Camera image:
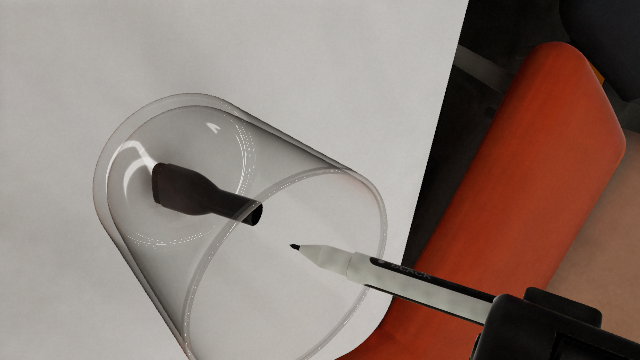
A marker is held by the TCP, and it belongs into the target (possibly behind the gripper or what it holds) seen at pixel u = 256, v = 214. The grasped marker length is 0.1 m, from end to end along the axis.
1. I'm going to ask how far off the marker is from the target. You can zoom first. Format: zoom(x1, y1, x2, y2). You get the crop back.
zoom(190, 140, 360, 310)
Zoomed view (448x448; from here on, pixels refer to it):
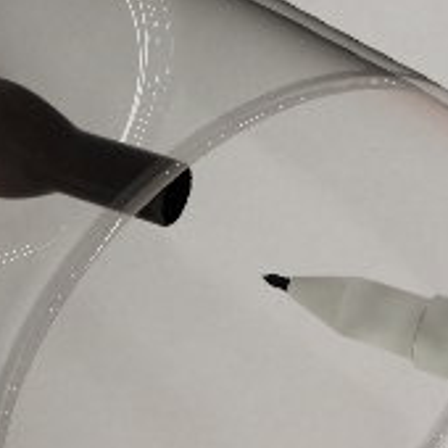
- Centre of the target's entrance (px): [176, 195]
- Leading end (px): [260, 275]
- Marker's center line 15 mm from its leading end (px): [355, 307]
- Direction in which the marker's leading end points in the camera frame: [-0.90, -0.24, 0.35]
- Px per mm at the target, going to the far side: 2.6
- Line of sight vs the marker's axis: 68.0 deg
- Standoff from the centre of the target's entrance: 17.4 mm
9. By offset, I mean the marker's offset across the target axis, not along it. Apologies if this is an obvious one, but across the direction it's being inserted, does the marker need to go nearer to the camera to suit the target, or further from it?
further
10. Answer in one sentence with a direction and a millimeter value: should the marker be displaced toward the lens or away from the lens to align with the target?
It should be displaced 2.7 mm away from the lens.
